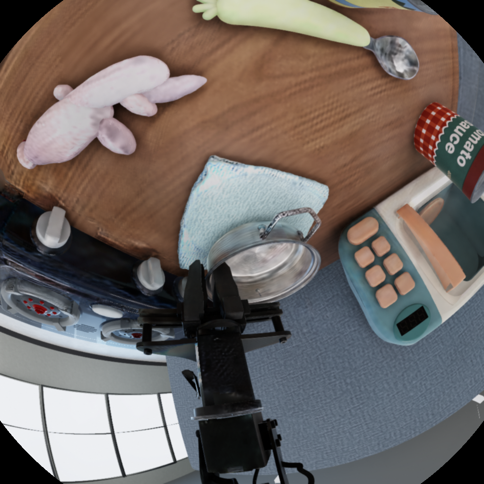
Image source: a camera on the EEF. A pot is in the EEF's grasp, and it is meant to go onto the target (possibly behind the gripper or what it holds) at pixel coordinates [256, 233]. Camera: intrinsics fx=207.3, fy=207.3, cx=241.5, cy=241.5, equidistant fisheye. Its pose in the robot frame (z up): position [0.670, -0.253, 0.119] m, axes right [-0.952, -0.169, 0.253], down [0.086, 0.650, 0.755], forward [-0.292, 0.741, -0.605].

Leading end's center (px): [255, 252]
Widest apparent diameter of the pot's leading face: 90 px
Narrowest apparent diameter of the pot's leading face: 54 px
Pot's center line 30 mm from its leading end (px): [263, 280]
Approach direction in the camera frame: [-0.25, -0.76, 0.60]
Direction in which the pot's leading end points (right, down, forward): [-0.19, -0.75, 0.63]
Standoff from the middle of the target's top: 7.5 mm
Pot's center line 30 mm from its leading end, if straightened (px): [265, 280]

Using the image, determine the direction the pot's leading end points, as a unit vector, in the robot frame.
[-0.07, 0.01, -1.00]

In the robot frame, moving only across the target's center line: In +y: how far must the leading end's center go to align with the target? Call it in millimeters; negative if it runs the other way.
-17.4

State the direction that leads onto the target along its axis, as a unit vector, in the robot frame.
[0.00, 0.00, -1.00]

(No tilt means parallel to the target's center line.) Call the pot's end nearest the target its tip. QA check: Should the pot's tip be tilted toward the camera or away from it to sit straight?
The tip should be tilted 2° toward the camera.

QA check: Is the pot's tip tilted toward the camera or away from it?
The tip is tilted 2° away from the camera.

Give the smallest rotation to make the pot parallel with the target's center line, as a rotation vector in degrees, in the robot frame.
[-1, -4, 0]

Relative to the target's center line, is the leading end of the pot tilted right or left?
Right

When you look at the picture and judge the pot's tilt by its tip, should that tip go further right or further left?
The tip should go further left.

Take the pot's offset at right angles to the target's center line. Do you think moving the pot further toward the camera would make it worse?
No

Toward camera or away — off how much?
16.1 mm away from the camera.

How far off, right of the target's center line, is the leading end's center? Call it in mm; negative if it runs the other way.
-6.7
